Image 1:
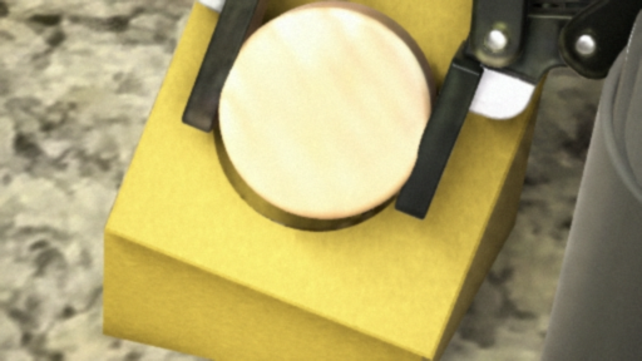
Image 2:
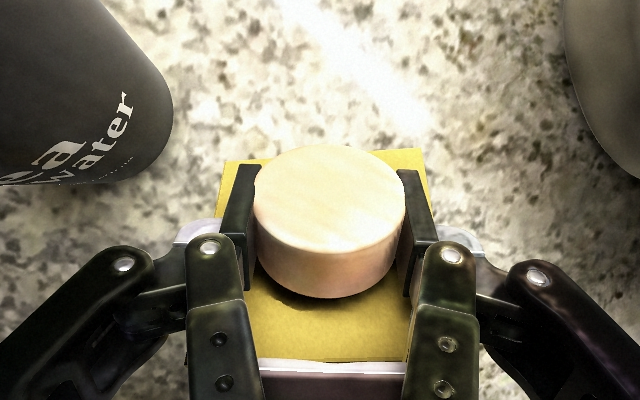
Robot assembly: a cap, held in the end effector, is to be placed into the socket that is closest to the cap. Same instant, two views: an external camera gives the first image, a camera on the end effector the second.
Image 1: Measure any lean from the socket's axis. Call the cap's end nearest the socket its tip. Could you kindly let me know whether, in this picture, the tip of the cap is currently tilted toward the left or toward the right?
The tip is tilted toward the right.

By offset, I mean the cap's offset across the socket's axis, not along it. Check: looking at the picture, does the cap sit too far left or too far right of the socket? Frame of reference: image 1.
Too far right

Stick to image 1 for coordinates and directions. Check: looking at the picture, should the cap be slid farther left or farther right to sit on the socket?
Farther left

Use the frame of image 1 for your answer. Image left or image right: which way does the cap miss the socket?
Image right

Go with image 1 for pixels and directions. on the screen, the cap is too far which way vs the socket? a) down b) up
b

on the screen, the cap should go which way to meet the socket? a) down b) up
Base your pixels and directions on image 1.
a

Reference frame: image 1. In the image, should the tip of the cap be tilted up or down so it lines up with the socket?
down

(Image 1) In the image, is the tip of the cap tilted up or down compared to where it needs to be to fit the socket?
up
